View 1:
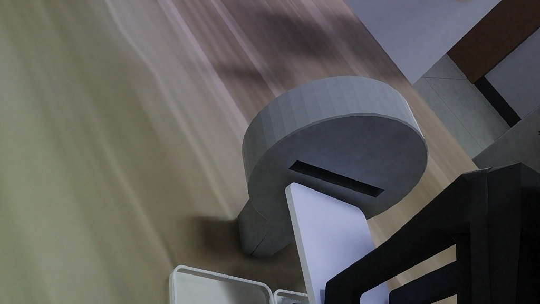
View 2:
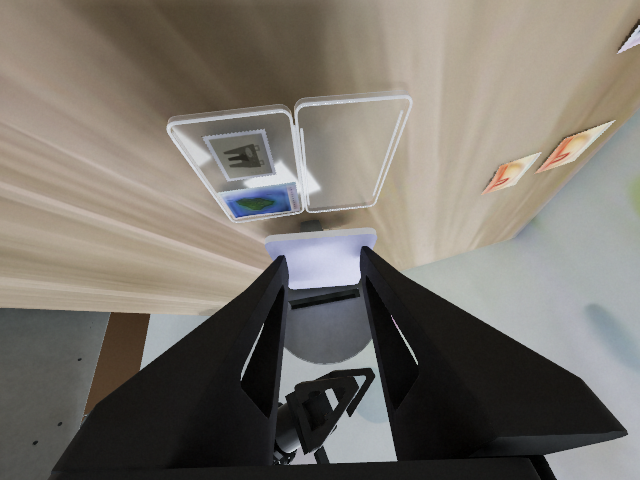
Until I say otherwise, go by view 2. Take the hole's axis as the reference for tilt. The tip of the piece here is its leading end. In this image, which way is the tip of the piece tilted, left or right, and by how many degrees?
Right, 2 degrees
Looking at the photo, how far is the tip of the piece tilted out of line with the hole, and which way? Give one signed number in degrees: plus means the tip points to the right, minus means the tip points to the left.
2°
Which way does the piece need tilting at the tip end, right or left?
Left
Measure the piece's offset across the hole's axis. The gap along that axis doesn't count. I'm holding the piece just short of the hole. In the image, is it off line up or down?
up
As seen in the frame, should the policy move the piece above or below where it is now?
Below
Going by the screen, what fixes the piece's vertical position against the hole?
Bring it lower
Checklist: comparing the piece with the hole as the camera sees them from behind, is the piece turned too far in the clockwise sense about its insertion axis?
Yes
